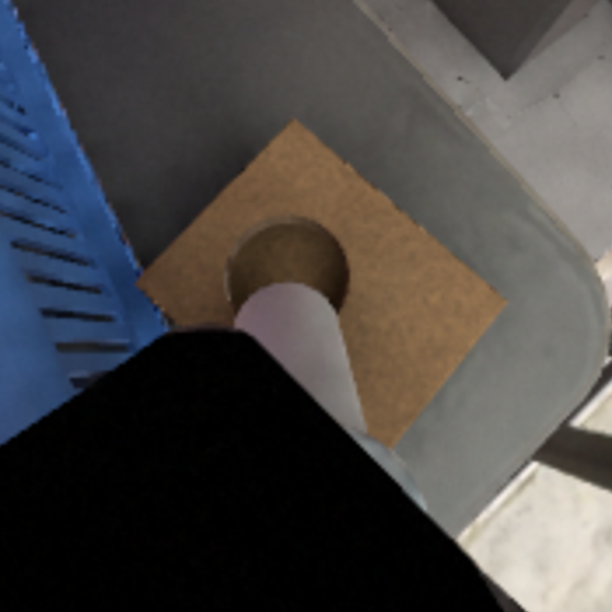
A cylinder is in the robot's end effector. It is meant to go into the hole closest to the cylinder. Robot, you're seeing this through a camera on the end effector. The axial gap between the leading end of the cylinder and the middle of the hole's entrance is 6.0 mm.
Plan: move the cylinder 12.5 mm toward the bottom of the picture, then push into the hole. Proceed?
No. That move goes the wrong way. Swing the cylinder's top 24 deg toward the top of the picture, pivoting on its bottom. Shift the cylinder 12.5 mm toward the top of the picture. Then guide it straight in.
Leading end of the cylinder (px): (286, 332)
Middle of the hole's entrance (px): (287, 276)
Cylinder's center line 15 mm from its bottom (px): (288, 362)
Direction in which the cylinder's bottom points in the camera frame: [-0.06, -0.14, 0.99]
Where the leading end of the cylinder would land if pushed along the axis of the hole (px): (286, 333)
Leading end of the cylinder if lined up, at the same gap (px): (287, 272)
